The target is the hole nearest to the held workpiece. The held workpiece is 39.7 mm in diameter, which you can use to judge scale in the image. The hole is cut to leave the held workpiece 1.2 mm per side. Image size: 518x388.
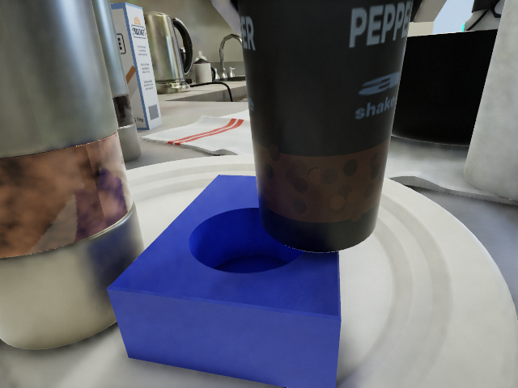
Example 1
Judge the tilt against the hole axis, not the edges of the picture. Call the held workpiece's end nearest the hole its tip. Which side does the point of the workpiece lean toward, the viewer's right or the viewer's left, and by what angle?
The viewer's right, 1.7°
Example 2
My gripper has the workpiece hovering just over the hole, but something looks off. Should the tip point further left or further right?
Further left.
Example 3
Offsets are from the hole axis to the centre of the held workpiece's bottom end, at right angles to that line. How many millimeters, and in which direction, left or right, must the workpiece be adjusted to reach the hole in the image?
23.6 mm, left
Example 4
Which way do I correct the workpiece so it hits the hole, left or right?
left
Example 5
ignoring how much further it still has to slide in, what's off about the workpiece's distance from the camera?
it's too far
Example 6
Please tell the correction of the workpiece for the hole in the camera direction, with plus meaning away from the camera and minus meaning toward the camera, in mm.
-4.5 mm
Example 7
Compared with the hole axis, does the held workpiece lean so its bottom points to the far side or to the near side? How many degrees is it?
Far side, 9.4°
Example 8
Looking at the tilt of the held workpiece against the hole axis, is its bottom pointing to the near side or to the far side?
Far side
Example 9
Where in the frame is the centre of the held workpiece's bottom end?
(316, 214)
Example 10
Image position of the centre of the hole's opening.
(249, 234)
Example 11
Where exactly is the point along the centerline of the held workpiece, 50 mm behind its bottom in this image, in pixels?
(320, 62)
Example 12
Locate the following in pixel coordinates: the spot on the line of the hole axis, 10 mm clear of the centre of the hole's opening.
(247, 209)
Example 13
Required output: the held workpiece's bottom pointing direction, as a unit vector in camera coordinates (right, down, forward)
[0.09, 0.83, 0.54]
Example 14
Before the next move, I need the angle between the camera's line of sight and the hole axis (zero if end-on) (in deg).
58.6°
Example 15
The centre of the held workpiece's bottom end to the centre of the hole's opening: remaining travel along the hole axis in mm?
5.4 mm
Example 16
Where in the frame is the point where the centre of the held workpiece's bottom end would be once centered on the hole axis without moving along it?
(248, 221)
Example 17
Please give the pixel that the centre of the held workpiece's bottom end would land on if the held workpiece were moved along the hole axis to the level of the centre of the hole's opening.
(315, 227)
